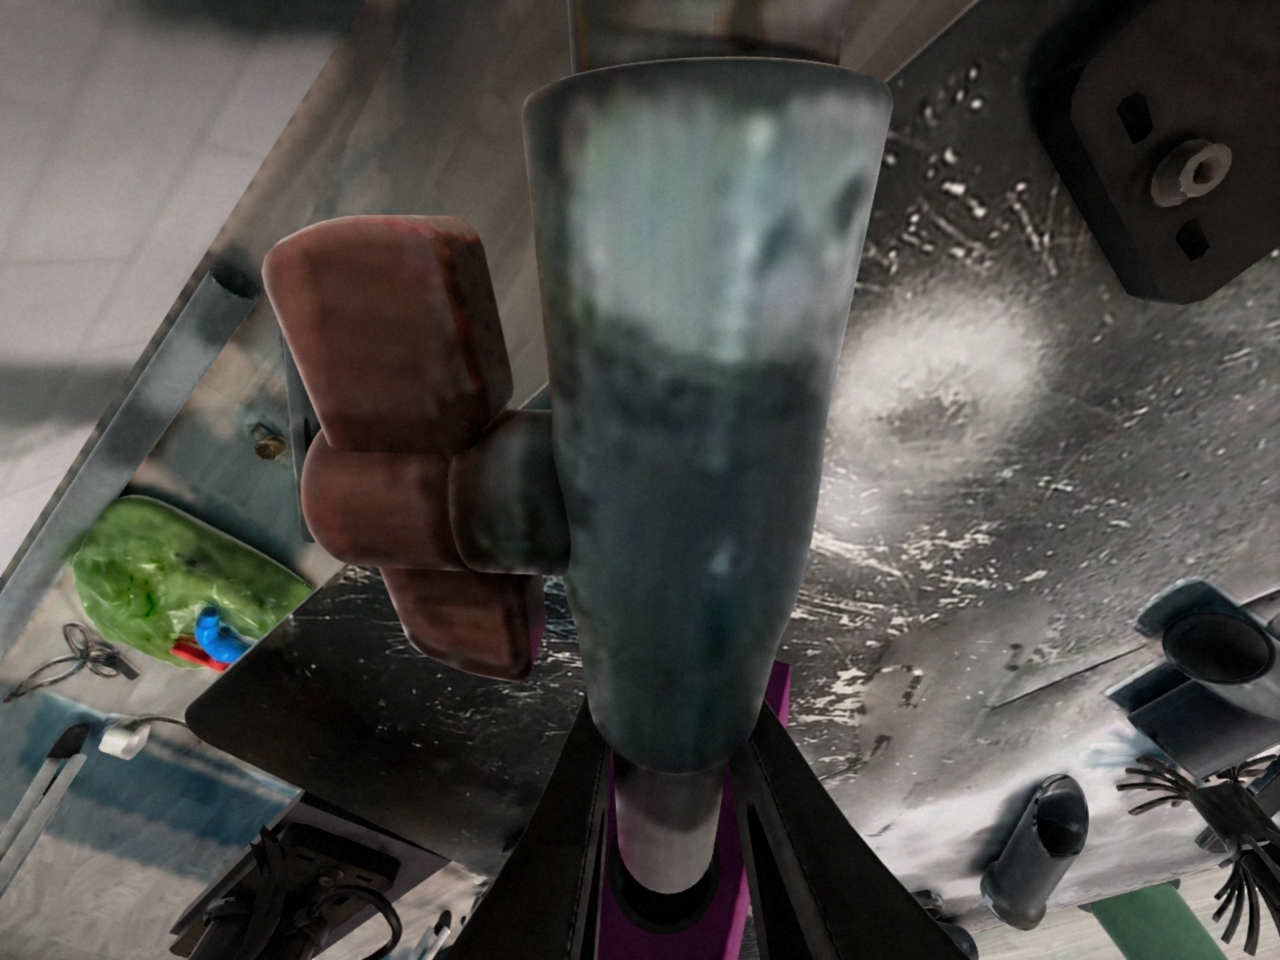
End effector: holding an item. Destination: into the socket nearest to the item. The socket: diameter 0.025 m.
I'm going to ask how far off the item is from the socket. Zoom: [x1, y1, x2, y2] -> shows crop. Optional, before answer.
[450, 460, 950, 960]
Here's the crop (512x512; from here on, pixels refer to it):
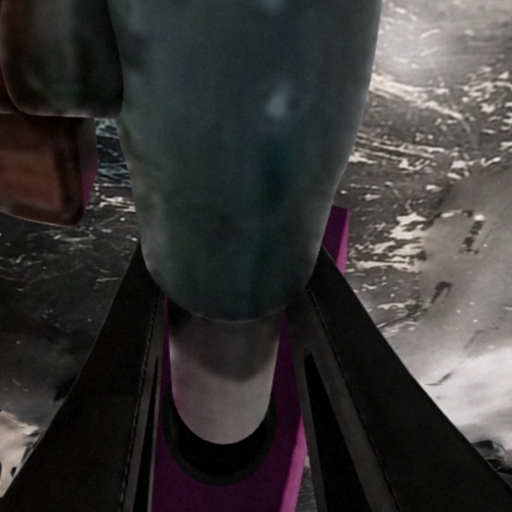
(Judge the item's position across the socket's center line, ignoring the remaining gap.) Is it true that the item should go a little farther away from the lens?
Yes
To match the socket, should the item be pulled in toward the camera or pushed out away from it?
Pushed out
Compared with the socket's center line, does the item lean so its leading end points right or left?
Left
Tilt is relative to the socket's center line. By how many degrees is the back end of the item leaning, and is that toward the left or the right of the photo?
6°, toward the right.
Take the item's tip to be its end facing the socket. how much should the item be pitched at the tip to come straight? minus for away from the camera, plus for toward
+3°
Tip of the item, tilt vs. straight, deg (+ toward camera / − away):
-3°
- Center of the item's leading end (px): (220, 382)
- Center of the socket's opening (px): (218, 409)
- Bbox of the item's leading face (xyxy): [172, 330, 270, 444]
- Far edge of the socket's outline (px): (209, 356)
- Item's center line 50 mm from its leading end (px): (226, 240)
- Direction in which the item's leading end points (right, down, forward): [0.01, 0.87, 0.50]
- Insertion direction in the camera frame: [0.11, 0.88, 0.46]
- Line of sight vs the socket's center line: 23 degrees
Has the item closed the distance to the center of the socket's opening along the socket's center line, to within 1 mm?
No
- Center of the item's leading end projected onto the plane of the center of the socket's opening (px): (228, 428)
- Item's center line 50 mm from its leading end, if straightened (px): (196, 231)
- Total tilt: 6 degrees
